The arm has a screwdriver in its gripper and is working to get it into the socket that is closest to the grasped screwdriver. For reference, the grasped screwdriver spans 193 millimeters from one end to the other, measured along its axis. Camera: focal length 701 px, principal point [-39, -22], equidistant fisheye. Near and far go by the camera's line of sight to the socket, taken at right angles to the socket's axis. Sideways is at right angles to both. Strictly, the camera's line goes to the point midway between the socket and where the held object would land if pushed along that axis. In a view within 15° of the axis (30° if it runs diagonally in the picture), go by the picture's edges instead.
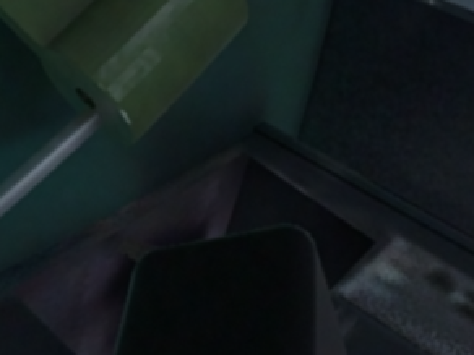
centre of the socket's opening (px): [85, 98]
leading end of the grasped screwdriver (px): [94, 115]
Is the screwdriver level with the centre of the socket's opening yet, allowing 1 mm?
yes
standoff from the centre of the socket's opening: 1.0 mm
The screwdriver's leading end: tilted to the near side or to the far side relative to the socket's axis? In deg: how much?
11° to the far side
